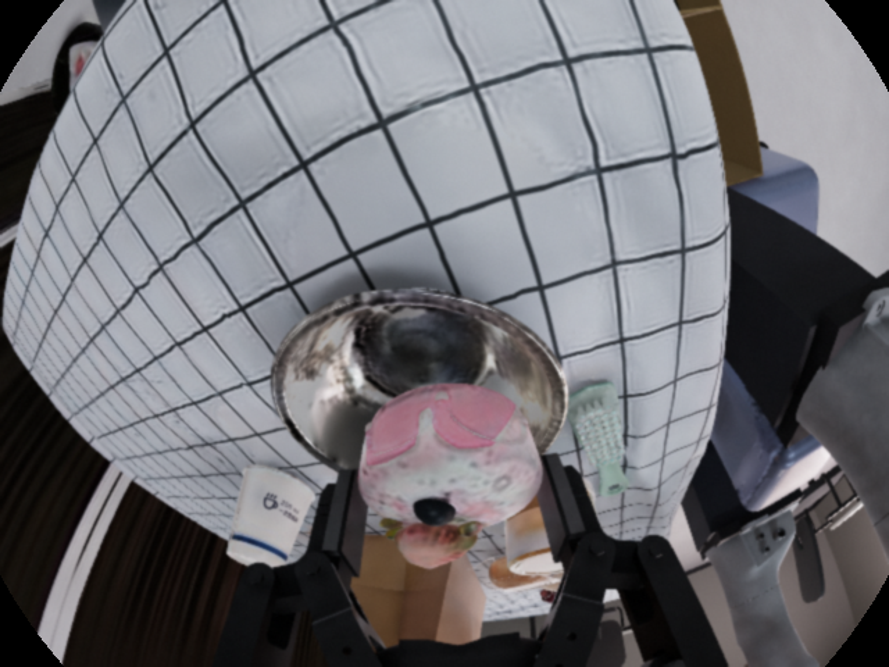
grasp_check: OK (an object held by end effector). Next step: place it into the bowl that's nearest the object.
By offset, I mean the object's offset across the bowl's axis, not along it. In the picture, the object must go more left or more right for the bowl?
More left
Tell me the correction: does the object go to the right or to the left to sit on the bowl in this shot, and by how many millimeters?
To the left, 15 millimeters
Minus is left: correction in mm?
-15 mm
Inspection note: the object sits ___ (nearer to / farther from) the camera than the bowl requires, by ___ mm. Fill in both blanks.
Nearer to, 3 mm
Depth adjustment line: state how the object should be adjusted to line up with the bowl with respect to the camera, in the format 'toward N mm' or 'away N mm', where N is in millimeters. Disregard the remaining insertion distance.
away 3 mm
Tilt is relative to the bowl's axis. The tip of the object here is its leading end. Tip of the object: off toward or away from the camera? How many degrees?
Toward, 3°
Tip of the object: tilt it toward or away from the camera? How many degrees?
Away, 3°
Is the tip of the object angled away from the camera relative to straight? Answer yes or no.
no
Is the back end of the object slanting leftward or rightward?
It slants rightward.
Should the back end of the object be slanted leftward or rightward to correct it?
It should be slanted leftward.
